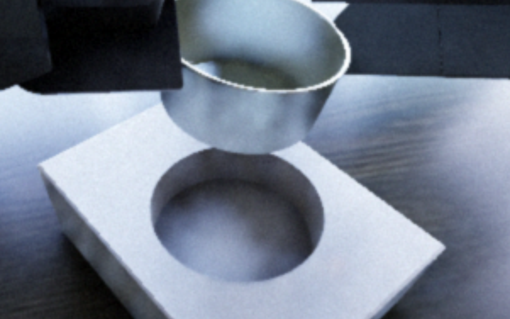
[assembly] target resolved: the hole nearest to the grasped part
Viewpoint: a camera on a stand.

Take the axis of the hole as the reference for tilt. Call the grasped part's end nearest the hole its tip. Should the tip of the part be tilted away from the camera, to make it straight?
Yes
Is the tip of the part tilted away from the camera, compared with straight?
No
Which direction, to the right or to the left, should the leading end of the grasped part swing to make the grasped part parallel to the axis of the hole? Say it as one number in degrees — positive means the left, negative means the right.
-6
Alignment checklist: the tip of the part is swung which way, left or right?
left
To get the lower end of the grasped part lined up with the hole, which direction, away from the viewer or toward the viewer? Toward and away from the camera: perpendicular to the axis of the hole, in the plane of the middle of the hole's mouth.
Toward
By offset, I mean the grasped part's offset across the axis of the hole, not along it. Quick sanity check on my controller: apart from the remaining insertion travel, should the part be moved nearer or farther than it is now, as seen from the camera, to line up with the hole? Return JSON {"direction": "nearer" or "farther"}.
{"direction": "nearer"}
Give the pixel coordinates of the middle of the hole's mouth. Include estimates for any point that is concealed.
(236, 206)
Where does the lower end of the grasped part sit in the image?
(237, 103)
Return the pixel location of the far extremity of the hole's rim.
(244, 146)
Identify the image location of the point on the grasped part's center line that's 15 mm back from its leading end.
(246, 63)
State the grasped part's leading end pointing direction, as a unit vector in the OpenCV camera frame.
[-0.12, 0.57, 0.81]
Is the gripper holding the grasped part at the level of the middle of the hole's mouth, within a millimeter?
No
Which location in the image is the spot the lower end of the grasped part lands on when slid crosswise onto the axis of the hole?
(241, 177)
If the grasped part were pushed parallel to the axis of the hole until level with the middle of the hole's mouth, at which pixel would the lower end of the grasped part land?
(233, 134)
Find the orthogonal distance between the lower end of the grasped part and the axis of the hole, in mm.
35.3
